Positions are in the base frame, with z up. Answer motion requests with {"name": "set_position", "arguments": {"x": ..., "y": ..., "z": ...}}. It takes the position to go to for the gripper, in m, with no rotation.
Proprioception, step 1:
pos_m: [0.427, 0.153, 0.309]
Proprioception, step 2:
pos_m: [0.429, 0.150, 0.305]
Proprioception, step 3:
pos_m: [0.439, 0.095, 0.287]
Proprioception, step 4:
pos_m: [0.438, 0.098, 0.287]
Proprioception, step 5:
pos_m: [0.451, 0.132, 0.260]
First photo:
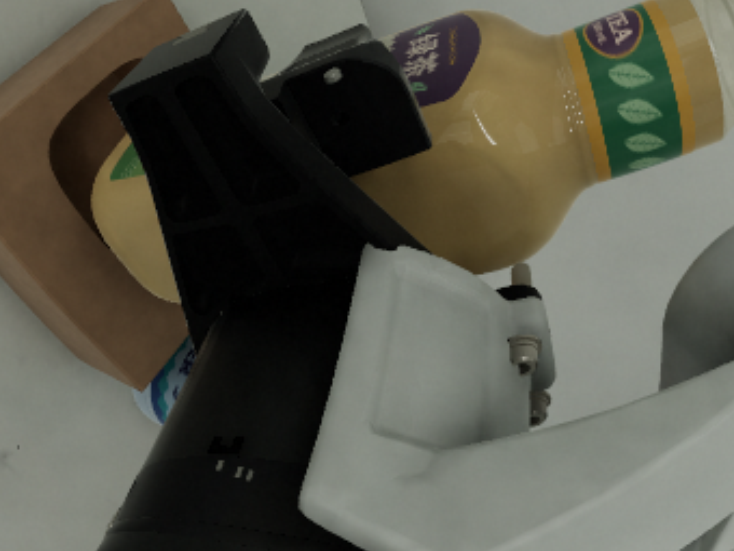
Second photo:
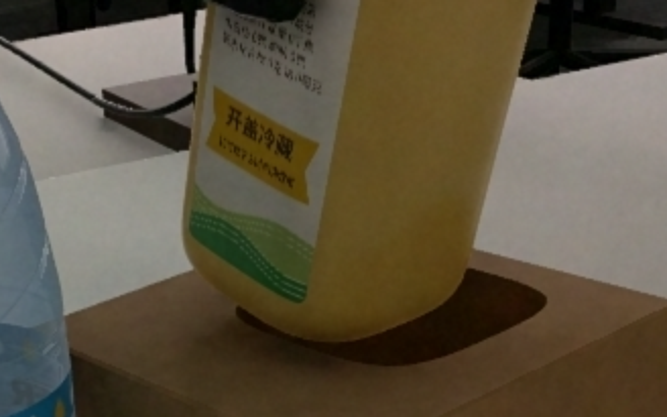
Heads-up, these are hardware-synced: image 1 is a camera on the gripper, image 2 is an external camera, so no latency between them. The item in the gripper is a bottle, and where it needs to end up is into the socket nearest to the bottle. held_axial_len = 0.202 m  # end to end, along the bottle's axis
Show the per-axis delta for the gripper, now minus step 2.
[0.022, -0.018, -0.045]
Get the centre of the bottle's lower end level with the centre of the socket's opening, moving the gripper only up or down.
{"name": "set_position", "arguments": {"x": 0.451, "y": 0.132, "z": 0.251}}
